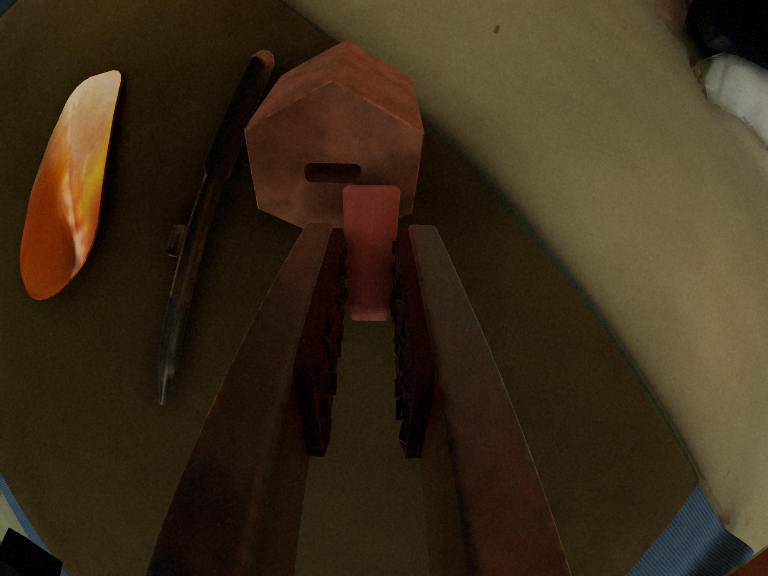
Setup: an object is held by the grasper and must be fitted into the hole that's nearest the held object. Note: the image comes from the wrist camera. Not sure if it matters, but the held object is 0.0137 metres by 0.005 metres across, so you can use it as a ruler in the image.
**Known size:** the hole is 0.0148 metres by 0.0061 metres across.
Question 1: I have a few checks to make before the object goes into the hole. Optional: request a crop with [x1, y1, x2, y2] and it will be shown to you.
[250, 120, 490, 360]
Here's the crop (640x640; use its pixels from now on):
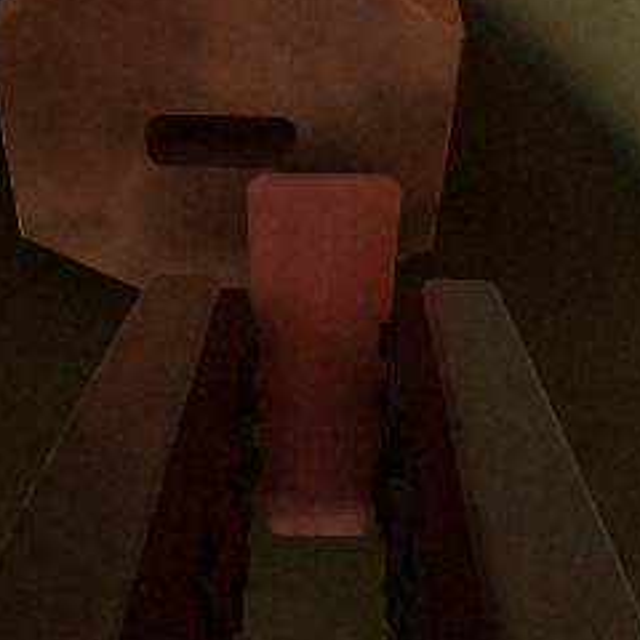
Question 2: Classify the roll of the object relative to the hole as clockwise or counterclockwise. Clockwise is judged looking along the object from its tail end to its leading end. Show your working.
Across its leading end, its midline runs from [248, 186] to [399, 188]
Matched to the hole, that would run from [248, 184] to [399, 190]
So it's rolled about 2° counterclockwise
Final answer: counterclockwise
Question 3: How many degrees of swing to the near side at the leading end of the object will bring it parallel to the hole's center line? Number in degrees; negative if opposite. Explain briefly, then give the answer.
If it were straight, the object would be seen about 36° from end-on
It's seen about 44° from end-on
Its tail end leans 44 - 36 = 8° to the far side, so its leading end points to the near side
Final answer: -8
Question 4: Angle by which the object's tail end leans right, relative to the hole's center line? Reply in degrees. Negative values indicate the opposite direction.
1
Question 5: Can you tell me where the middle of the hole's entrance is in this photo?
[220, 141]
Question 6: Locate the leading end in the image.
[324, 186]
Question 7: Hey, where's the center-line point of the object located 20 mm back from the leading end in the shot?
[321, 365]
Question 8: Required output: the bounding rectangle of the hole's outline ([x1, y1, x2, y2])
[144, 114, 296, 168]
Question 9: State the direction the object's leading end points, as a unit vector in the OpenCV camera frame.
[-0.01, -0.86, 0.51]
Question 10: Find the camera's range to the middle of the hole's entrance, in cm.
9.7 cm
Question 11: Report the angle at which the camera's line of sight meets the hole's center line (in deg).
34°
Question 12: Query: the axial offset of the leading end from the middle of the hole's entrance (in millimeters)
7.8 mm
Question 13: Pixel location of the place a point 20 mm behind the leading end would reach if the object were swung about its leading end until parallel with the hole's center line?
[320, 340]
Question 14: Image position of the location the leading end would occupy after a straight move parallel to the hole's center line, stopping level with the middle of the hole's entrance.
[325, 140]
